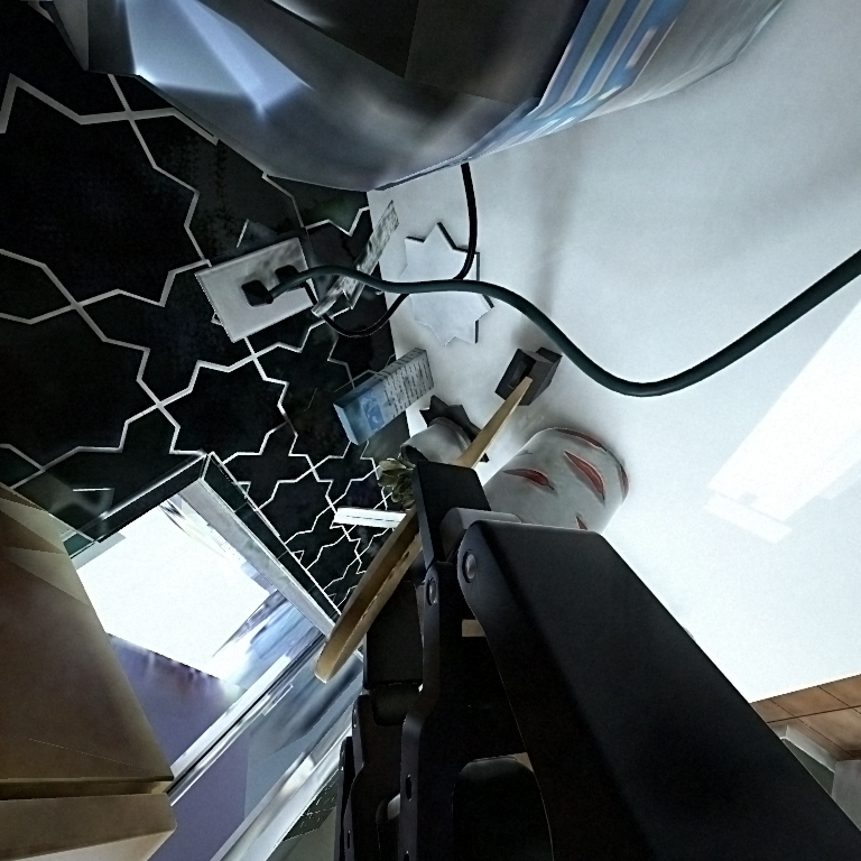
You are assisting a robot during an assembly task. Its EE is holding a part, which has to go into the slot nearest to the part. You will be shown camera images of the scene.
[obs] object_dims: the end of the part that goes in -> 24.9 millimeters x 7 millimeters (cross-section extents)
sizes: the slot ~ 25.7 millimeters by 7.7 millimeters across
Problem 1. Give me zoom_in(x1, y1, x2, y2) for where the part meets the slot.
zoom_in(470, 320, 590, 440)
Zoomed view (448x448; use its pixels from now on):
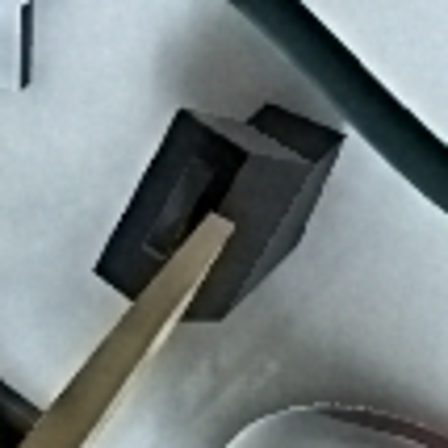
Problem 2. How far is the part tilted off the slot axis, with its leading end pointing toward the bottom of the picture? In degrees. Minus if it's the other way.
-14
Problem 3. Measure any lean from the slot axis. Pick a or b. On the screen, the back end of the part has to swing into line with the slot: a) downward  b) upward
b
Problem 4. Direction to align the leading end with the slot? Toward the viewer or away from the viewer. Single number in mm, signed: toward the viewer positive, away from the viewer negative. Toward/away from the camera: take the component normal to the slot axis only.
-12
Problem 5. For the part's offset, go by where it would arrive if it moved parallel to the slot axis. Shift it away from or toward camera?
Away
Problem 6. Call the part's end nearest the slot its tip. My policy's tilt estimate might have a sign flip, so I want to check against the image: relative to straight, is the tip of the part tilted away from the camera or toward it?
The tip is tilted away from the camera.
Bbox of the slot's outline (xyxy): [145, 160, 212, 258]
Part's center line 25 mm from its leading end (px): (185, 279)
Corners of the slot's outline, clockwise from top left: (191, 160), (212, 174), (165, 258), (145, 243)
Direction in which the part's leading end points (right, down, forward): [0.40, -0.34, 0.85]
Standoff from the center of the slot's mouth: 4 mm
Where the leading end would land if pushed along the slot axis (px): (211, 255)
